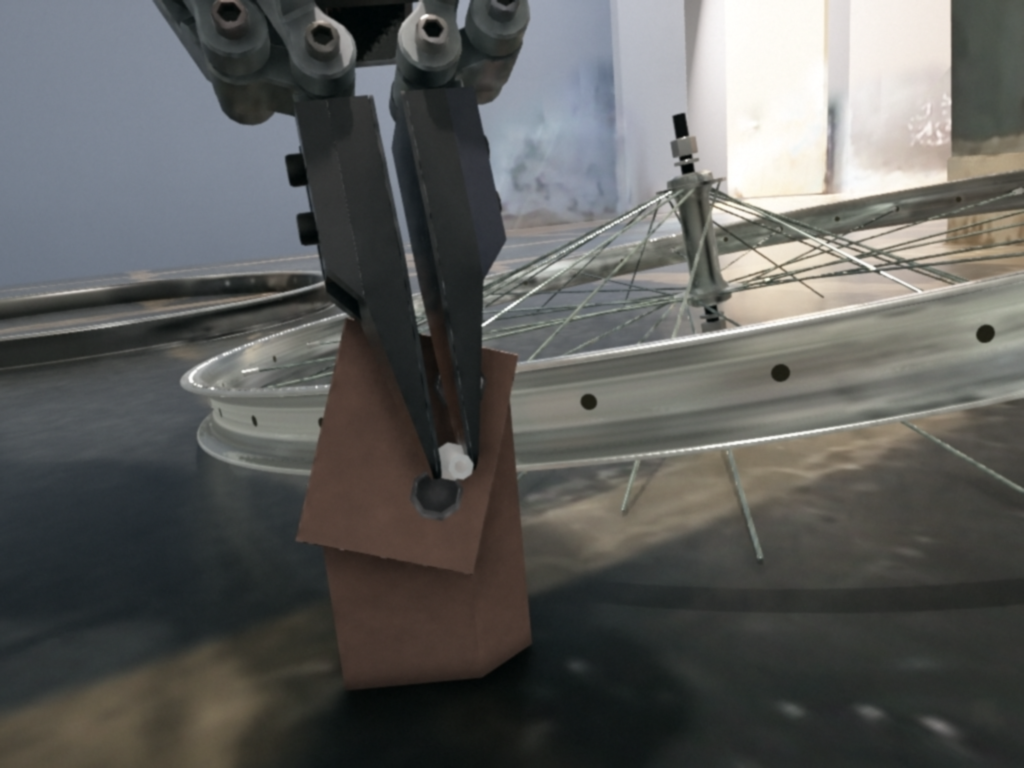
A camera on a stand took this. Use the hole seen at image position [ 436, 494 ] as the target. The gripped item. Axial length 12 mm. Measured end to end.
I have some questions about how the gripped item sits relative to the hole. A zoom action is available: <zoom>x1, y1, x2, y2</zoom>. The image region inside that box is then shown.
<zoom>360, 370, 540, 550</zoom>
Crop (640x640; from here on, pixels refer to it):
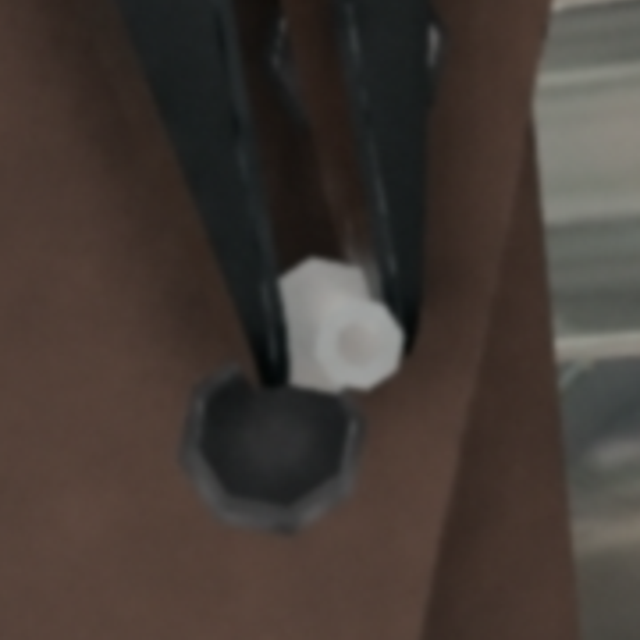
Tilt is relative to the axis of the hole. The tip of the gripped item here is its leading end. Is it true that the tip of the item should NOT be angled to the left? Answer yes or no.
yes
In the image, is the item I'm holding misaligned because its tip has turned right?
No
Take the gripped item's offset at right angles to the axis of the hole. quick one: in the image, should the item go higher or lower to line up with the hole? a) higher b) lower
b
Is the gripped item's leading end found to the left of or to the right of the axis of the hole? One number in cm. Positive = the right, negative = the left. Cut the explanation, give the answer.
0.2
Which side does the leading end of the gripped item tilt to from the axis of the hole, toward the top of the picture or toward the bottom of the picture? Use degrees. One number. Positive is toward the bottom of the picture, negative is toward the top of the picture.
-1
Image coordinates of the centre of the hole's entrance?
(272, 441)
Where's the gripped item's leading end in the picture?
(318, 322)
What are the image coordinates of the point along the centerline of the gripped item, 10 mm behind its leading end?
(351, 339)
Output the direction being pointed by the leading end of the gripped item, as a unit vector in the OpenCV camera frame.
[-0.22, 0.03, 0.98]
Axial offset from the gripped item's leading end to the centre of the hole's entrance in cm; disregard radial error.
Hard to tell from nearly end-on: roughly 1.2 to 2.8 cm. A side view would help.
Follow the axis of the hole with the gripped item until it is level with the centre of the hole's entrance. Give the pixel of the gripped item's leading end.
(314, 299)
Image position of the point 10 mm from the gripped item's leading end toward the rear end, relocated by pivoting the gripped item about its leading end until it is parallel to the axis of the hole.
(320, 336)
